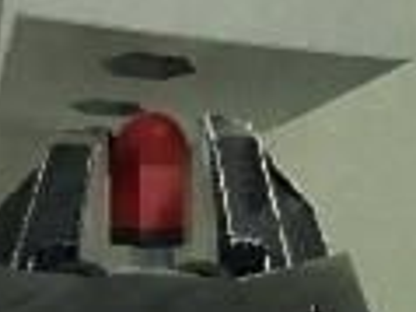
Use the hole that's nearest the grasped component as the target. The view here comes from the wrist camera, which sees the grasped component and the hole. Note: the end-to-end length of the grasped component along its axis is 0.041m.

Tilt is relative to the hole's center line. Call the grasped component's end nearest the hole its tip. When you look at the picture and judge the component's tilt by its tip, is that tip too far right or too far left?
The tip is too far left.
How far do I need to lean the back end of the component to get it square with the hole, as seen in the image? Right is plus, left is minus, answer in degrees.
-2.6°
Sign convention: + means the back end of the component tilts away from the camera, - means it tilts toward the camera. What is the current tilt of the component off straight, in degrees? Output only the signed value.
+8.5
